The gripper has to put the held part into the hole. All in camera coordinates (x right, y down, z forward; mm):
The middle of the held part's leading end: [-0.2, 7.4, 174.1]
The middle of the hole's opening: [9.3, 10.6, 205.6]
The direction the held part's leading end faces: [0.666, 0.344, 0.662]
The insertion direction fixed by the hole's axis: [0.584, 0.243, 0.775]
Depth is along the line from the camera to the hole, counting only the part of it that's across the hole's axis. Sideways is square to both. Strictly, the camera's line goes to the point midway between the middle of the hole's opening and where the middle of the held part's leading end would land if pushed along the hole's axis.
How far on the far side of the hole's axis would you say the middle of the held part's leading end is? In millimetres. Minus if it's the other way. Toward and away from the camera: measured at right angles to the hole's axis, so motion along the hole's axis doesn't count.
-12.1

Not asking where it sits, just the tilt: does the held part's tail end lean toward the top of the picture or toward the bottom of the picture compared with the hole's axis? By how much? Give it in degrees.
4° up

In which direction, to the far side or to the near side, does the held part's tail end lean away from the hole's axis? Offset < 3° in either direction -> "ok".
far side

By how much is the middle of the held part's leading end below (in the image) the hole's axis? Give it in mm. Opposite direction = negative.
1.4
